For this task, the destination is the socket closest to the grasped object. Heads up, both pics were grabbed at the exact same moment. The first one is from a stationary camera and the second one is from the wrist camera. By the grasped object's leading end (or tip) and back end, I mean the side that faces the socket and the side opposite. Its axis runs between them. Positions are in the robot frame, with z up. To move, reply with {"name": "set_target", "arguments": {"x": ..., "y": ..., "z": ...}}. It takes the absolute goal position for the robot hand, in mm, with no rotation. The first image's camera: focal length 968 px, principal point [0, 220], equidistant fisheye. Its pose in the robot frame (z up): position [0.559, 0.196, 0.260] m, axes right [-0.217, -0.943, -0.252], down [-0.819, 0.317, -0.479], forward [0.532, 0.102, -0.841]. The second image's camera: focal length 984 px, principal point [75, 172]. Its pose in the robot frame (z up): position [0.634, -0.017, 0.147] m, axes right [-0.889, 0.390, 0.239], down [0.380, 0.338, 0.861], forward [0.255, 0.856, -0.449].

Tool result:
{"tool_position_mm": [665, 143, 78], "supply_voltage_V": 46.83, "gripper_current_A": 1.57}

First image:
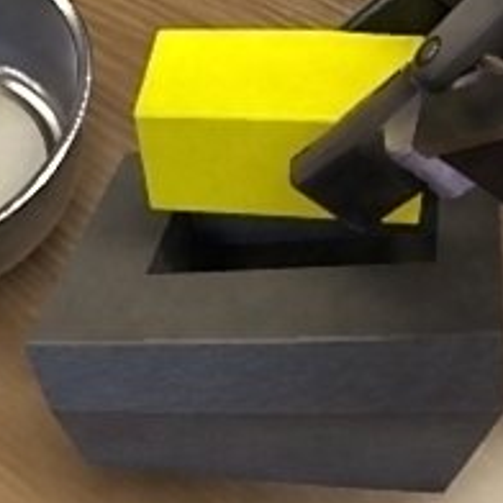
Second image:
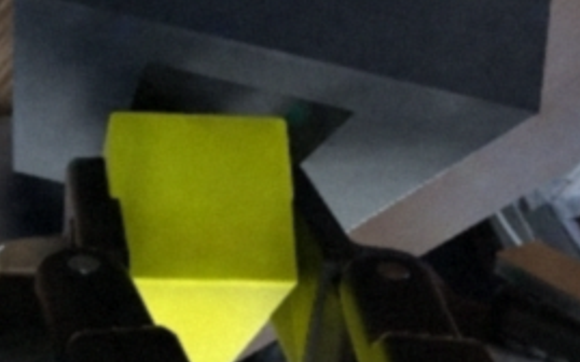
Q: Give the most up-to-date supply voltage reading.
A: 46.83 V
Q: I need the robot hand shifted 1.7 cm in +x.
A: {"name": "set_target", "arguments": {"x": 682, "y": 143, "z": 78}}
